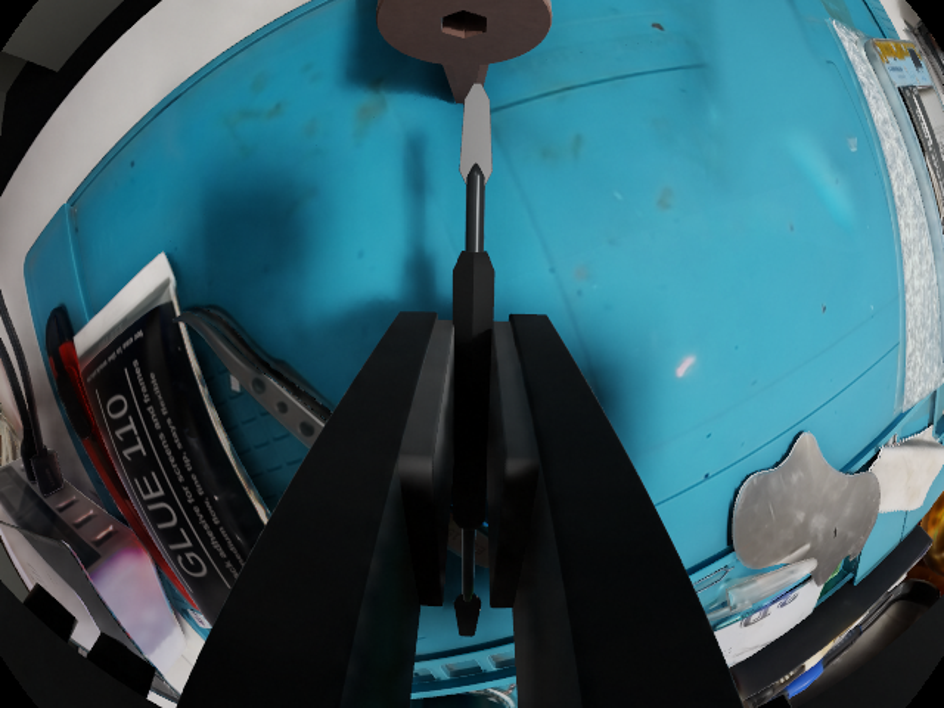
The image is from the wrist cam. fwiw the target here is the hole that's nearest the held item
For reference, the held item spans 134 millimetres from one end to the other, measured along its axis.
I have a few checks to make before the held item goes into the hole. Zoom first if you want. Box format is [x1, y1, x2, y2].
[330, 0, 660, 330]
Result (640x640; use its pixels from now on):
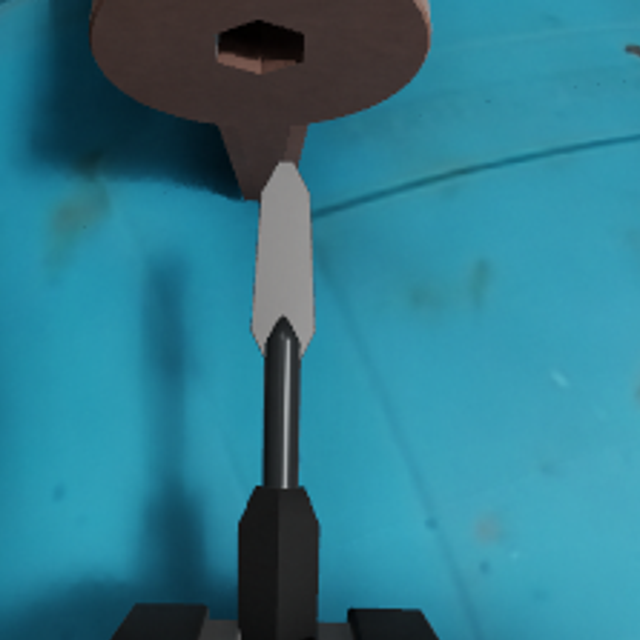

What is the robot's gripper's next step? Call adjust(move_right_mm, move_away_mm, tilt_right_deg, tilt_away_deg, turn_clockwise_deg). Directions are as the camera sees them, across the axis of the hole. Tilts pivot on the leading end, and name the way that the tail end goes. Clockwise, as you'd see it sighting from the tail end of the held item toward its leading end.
adjust(-2.3, -0.4, 1, -8, 0)

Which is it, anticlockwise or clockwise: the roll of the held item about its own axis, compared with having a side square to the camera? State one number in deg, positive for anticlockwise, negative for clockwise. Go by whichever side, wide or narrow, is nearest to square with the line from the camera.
1

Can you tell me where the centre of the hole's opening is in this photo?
(259, 48)

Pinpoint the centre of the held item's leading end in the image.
(286, 162)

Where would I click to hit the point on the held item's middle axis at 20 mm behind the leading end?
(281, 390)

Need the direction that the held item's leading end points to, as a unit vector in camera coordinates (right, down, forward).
[0.02, -0.95, -0.32]

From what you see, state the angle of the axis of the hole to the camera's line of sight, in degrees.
52

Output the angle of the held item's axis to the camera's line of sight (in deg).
69

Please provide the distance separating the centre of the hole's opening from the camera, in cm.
7.3 cm

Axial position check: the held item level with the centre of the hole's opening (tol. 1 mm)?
no

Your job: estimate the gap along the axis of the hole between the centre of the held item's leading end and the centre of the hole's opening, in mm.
12.6

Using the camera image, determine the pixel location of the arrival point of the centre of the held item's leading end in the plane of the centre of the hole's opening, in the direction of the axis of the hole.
(286, 51)

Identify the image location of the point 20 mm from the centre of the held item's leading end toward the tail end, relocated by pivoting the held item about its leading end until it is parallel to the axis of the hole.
(284, 385)
